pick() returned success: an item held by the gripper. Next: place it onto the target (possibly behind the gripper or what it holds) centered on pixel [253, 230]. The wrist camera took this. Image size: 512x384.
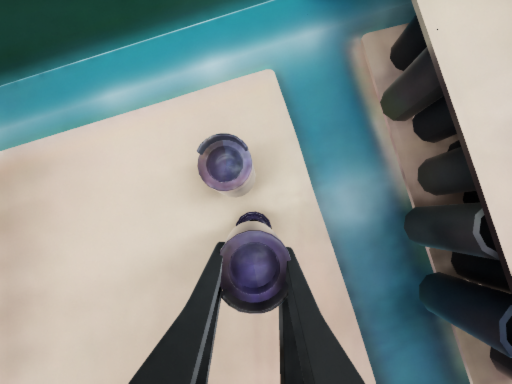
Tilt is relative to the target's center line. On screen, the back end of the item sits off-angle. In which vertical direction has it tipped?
Down
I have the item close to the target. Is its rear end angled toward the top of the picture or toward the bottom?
Bottom
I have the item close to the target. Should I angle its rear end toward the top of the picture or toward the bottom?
Top
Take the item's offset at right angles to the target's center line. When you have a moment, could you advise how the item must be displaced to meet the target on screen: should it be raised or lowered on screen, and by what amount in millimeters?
Raised, 8.4 mm
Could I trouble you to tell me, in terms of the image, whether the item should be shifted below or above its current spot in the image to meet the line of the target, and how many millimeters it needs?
Above, 8.4 mm
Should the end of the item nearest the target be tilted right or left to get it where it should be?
right
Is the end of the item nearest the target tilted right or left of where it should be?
left
